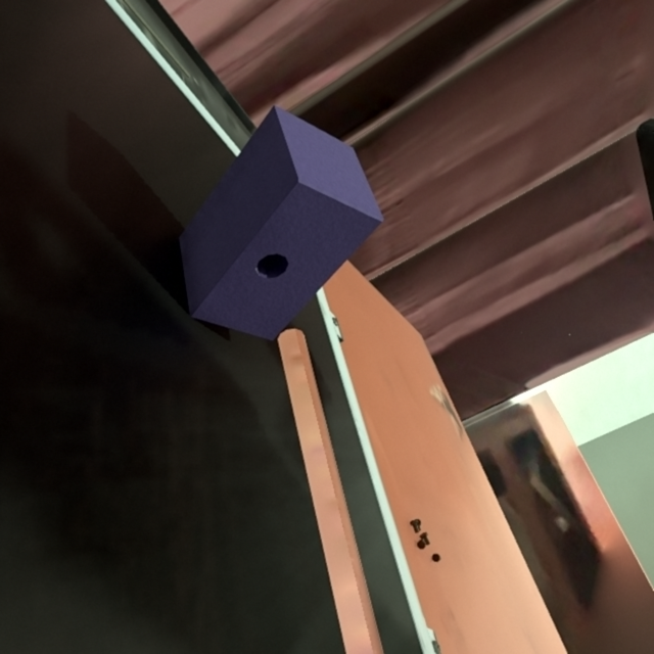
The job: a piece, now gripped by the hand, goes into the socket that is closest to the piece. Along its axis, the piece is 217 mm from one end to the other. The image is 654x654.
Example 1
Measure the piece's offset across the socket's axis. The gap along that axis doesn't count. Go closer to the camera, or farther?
Closer.

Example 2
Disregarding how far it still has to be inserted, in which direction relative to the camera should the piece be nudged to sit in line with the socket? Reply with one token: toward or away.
toward

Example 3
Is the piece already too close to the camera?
No

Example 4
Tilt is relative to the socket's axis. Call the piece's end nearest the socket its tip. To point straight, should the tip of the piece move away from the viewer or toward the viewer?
toward

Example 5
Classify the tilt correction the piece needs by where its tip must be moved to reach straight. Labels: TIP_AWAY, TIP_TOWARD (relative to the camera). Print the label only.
TIP_TOWARD

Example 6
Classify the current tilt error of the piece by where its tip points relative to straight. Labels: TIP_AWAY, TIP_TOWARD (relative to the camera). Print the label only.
TIP_AWAY
